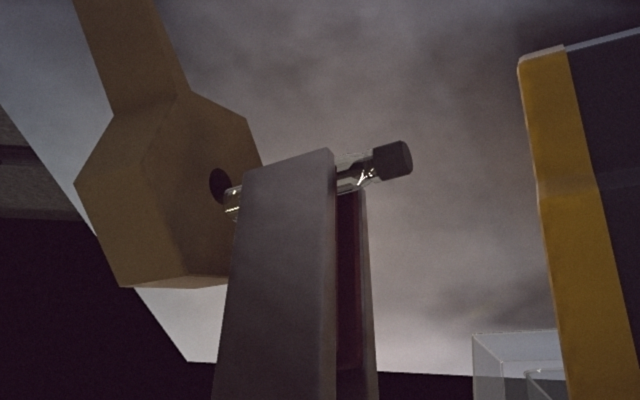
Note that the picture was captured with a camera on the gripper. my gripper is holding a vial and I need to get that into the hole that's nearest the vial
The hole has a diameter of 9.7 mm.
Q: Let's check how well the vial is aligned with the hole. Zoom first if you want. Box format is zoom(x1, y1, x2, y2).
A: zoom(160, 120, 310, 270)
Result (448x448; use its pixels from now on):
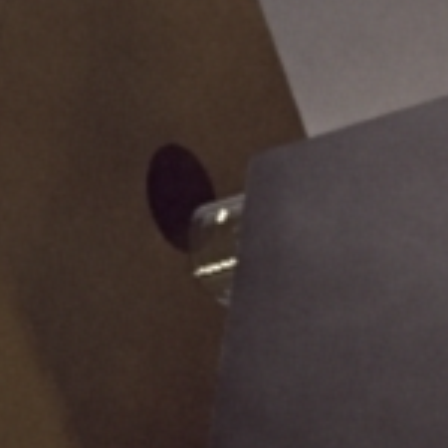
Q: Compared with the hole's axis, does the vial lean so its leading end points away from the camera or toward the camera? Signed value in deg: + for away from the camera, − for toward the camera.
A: -2.1
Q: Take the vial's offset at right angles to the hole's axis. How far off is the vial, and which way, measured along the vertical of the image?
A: 5 mm toward the bottom
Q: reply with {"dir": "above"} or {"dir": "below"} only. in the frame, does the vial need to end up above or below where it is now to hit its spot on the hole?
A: {"dir": "above"}
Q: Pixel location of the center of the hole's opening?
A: [182, 198]
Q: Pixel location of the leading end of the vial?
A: [213, 256]
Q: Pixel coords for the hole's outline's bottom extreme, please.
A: [196, 253]
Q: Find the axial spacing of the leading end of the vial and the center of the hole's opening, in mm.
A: 2
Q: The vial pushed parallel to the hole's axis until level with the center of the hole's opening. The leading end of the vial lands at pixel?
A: [194, 260]
